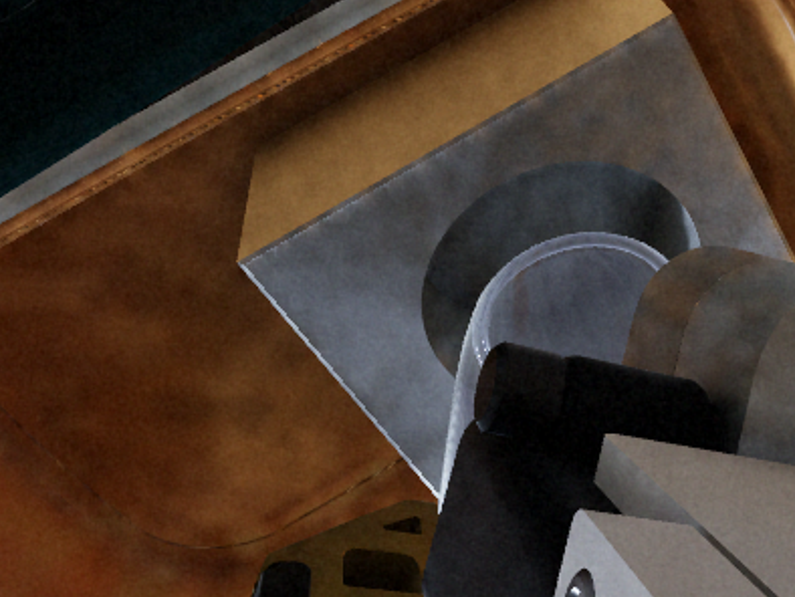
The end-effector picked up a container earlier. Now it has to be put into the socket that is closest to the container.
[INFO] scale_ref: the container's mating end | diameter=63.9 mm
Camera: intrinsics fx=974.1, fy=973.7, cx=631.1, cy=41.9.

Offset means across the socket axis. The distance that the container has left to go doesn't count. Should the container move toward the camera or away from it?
toward
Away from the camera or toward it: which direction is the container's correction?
Toward the camera.
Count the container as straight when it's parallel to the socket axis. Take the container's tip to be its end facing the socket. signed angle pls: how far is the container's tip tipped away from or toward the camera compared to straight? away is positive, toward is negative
-3°
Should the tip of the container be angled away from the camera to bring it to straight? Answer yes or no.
yes
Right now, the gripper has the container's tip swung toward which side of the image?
Right
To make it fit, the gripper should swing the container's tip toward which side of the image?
Left
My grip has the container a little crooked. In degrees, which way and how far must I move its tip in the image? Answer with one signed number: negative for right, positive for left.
4°
